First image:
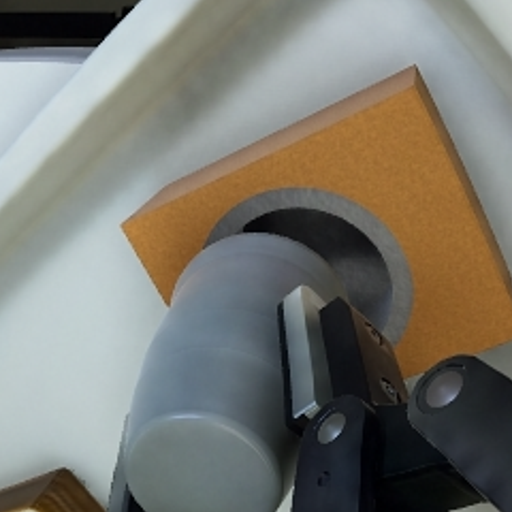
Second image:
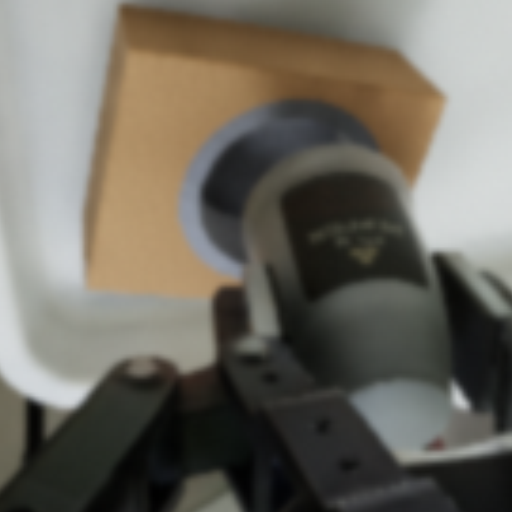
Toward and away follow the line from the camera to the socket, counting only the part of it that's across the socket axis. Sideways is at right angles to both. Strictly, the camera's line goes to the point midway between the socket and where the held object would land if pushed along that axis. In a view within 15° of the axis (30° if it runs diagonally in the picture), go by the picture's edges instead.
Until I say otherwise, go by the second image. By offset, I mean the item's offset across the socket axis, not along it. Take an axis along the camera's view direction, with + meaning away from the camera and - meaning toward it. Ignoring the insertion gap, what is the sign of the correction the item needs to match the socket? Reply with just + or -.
-

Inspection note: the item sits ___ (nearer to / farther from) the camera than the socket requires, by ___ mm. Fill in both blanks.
Farther from, 7 mm

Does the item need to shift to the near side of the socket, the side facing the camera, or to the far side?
near

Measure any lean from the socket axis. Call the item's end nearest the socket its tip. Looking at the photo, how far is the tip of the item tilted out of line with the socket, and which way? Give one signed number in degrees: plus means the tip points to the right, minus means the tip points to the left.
7°

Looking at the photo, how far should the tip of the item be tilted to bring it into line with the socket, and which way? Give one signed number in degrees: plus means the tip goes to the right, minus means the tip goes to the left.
-7°

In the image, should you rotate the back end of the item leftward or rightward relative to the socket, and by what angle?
Rightward, 7°

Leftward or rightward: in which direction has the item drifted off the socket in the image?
Rightward

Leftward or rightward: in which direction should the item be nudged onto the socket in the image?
Leftward
